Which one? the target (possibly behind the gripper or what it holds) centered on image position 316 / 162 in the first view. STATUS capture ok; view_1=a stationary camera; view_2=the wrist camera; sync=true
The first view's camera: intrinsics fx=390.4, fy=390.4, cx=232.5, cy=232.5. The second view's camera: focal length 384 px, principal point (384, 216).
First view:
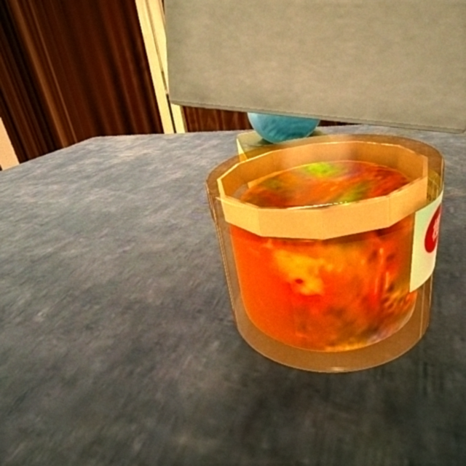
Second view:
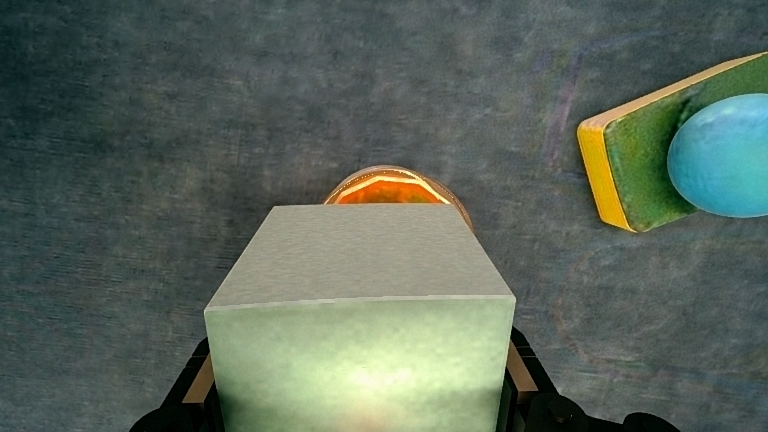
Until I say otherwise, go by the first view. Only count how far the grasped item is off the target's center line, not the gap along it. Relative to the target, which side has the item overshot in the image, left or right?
Right
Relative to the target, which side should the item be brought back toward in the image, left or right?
Left
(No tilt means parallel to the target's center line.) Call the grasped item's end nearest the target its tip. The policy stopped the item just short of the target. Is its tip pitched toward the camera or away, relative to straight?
Its tip is pitched away from the camera.
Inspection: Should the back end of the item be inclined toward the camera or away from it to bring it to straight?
The back end should be inclined 2° away from the camera.
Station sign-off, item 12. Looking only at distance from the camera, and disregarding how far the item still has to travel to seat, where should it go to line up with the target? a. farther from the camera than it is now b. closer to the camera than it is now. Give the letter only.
a
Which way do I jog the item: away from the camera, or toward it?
away
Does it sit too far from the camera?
No.
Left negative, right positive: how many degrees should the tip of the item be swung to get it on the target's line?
11°
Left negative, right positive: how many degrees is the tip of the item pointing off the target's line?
-11°
